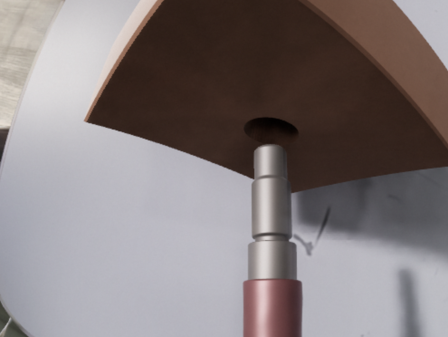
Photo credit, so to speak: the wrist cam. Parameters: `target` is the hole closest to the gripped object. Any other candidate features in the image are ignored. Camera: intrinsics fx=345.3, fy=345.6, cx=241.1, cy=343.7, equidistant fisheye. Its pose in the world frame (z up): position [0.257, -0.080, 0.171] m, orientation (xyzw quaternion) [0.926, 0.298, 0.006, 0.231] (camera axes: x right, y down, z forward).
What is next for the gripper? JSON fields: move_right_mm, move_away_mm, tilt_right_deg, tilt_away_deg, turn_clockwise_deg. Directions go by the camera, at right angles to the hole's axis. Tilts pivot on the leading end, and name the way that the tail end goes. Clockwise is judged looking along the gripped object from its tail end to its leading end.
{"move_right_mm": -0.3, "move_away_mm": 4.7, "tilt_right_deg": -9, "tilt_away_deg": -1, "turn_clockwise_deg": 0}
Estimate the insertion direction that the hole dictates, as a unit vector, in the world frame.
[-0.43, 0.82, -0.37]
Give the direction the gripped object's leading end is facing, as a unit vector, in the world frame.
[-0.56, 0.75, -0.34]
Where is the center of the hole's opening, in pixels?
(271, 132)
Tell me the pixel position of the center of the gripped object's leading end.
(270, 149)
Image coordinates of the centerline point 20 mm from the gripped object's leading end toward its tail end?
(271, 225)
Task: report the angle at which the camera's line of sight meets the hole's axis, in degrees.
59
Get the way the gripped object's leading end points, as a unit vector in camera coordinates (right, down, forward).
[0.00, -1.00, -0.10]
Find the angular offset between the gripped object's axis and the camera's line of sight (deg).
63
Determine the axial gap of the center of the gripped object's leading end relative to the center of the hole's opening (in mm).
8.1
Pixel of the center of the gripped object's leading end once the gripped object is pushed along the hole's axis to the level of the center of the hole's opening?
(274, 123)
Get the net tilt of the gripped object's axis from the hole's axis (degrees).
9
